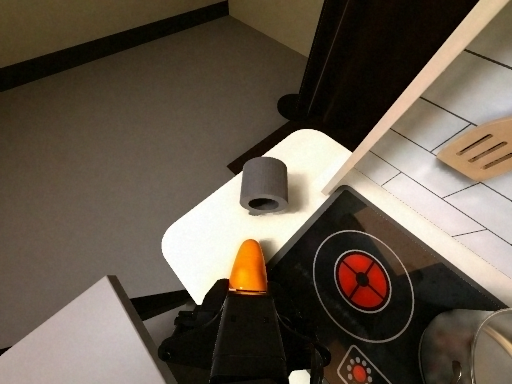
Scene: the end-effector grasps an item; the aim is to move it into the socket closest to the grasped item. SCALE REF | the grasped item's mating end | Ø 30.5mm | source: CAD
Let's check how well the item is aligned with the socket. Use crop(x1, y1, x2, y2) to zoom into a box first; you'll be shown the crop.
crop(180, 150, 350, 320)
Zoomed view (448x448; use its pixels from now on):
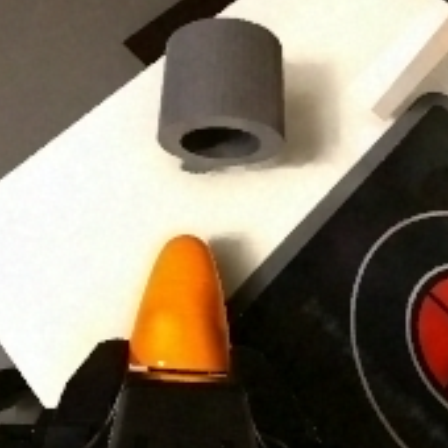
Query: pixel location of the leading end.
(187, 235)
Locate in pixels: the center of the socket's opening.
(220, 144)
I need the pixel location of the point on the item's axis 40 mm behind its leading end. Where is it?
(179, 347)
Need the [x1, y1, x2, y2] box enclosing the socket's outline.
[180, 127, 261, 158]
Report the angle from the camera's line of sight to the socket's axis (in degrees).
67°
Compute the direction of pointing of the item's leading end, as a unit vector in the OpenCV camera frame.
[0.06, -0.89, 0.45]
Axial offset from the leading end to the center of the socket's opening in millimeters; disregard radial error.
33.7 mm
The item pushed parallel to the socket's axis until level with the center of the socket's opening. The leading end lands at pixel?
(192, 156)
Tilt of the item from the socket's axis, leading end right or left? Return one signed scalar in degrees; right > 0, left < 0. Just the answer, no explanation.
0
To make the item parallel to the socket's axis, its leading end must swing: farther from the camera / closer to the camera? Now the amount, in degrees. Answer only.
0°
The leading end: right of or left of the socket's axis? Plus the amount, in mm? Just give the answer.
left, 11.3 mm
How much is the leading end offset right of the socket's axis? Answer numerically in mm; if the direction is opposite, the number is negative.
-11.3
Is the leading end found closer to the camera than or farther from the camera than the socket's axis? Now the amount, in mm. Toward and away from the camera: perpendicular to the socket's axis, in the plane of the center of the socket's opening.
Unclear from this view: somewhere between 7.0 mm farther and 19.0 mm farther. A closer look or another angle would help.
